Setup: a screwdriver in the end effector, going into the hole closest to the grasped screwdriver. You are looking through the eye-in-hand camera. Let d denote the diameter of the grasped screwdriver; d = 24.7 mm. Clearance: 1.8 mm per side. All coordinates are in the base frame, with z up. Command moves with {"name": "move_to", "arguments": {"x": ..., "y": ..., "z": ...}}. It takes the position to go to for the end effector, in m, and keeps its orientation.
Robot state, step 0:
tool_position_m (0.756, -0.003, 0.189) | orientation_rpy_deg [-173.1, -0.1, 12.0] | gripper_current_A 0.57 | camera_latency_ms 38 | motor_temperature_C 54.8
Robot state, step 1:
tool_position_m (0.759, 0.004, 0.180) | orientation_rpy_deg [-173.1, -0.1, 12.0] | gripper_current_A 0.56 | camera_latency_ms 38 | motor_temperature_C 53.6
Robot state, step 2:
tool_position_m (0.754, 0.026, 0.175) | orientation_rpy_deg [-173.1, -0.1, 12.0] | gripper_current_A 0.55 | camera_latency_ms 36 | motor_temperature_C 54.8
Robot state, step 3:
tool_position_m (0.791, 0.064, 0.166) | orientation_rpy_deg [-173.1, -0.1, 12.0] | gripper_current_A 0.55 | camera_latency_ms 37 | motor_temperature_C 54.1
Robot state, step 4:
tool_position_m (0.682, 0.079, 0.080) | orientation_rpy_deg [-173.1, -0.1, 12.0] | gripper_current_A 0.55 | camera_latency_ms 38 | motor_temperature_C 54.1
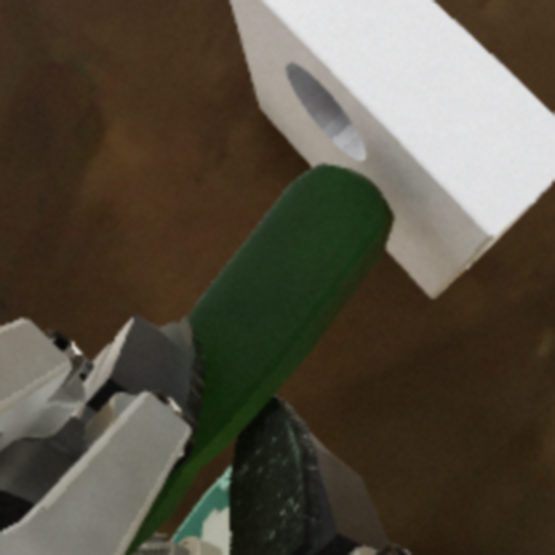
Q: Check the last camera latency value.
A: 38 ms
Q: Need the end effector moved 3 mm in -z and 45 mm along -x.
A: {"name": "move_to", "arguments": {"x": 0.637, "y": 0.079, "z": 0.077}}
